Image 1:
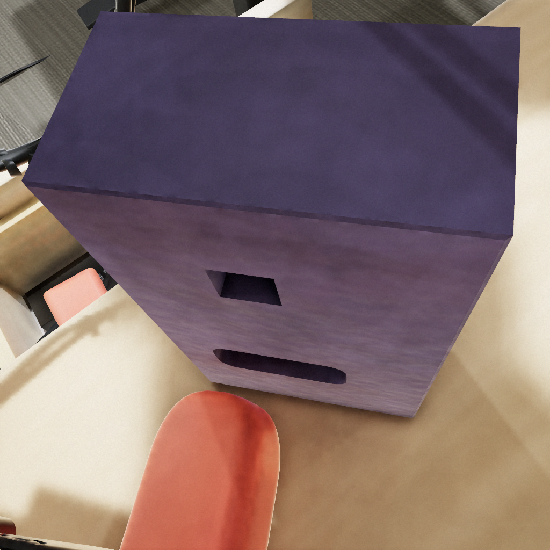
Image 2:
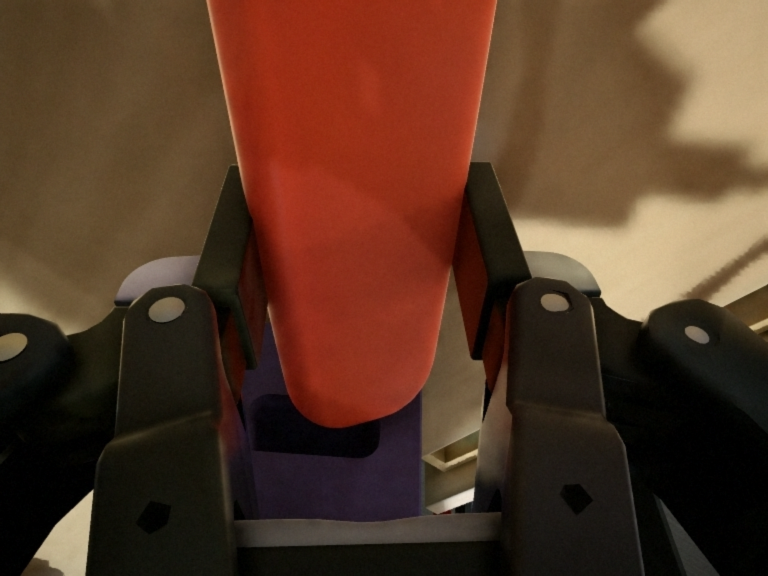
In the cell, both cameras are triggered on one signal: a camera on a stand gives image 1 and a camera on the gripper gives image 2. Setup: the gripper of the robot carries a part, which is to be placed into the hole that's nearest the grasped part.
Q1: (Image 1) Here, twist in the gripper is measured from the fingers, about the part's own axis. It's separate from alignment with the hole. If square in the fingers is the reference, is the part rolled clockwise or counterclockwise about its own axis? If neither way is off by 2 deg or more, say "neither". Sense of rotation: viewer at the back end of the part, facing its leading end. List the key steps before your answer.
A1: Across its leading end, its midline runs from (202, 394) to (255, 399)
Square in the fingers, that would run from (198, 391) to (259, 401)
So it's rolled about 16° counterclockwise
=> Counterclockwise
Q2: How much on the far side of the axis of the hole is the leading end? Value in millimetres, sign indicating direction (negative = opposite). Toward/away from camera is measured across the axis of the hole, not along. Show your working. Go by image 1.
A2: Image 1: leading end at (228, 396), hole at (279, 367)
Image 2: leading end at (359, 400), hole at (312, 424)
Let g be the gap along the axis, d the offset away from image 1's camera, and s the offset to the right in image 1
s ≈ -13.5 mm
In image 1 it looks 12.2 mm out along the axis: 0.97 g + 0.24 d + 0.01 s = 12.2
In image 2 it looks 4.5 mm out along the axis: 0.55 g + 0.74 d + 0.38 s = 4.5
Solving: g = 11.6 mm, d = 4.4 mm
=> 4.4
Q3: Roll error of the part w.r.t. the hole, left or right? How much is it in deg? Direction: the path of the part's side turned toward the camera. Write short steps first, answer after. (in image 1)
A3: Across its leading end, its midline runs from (202, 394) to (255, 399)
Matched to the hole, that would run from (196, 391) to (260, 402)
So it's rolled about 23° left
=> Left, 23 deg
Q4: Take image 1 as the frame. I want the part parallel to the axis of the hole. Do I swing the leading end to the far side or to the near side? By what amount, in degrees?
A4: 0 deg
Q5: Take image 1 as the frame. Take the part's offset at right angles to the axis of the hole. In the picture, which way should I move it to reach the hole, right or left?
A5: right
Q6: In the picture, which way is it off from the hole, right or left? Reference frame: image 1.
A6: left
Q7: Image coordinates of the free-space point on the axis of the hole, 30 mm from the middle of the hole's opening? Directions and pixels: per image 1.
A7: (258, 467)
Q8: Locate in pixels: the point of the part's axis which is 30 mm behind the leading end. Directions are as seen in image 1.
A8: (203, 499)
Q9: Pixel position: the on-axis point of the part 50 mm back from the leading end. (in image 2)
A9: (358, 269)
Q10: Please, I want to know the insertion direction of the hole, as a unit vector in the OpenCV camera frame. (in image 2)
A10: [-0.03, 0.75, 0.66]
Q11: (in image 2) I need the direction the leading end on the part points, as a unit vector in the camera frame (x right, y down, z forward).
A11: [-0.03, 0.74, 0.67]
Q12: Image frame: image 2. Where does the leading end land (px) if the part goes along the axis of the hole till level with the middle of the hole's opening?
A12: (359, 423)
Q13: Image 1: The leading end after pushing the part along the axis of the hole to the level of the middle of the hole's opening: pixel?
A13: (236, 360)
